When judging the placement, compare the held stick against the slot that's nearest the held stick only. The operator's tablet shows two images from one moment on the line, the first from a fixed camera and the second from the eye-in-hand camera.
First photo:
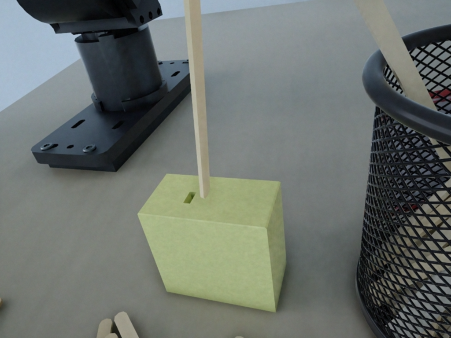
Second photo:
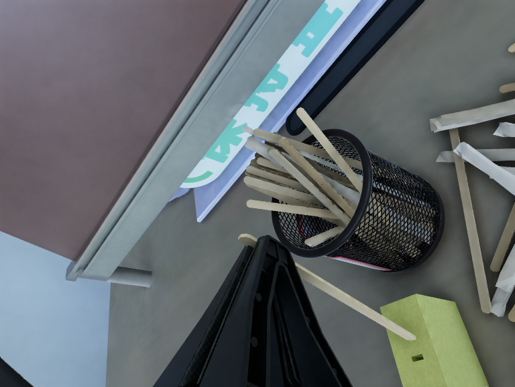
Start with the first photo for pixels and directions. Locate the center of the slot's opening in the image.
(189, 197)
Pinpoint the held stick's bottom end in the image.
(205, 195)
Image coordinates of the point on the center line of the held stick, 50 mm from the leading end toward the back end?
(197, 79)
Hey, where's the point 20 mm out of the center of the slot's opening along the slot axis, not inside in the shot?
(179, 156)
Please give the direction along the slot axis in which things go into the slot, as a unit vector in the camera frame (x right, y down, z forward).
[0.14, 0.82, 0.56]
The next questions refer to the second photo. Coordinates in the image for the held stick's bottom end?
(413, 339)
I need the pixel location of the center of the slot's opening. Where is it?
(417, 357)
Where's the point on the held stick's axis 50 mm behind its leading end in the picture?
(367, 311)
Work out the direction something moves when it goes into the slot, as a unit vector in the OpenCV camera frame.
[0.78, 0.26, 0.56]
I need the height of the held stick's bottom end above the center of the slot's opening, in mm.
5.2 mm
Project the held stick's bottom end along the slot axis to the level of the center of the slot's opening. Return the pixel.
(417, 339)
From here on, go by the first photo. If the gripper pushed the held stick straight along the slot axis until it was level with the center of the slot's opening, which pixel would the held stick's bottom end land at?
(207, 206)
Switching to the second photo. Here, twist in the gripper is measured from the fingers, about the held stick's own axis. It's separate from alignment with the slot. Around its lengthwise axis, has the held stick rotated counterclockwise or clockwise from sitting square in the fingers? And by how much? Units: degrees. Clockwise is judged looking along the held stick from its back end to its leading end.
clockwise, 5 deg
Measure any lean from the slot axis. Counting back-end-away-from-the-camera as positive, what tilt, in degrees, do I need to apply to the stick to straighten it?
5 degrees
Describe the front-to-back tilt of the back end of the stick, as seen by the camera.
Leaning toward the camera
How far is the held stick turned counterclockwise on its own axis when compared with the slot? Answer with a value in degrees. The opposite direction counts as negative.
-6
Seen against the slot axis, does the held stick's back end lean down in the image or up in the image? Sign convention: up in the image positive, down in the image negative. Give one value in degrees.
+13
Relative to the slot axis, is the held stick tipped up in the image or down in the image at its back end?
up
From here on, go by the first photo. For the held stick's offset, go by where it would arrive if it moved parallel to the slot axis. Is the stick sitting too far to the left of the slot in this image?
No
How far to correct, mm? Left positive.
6.1 mm
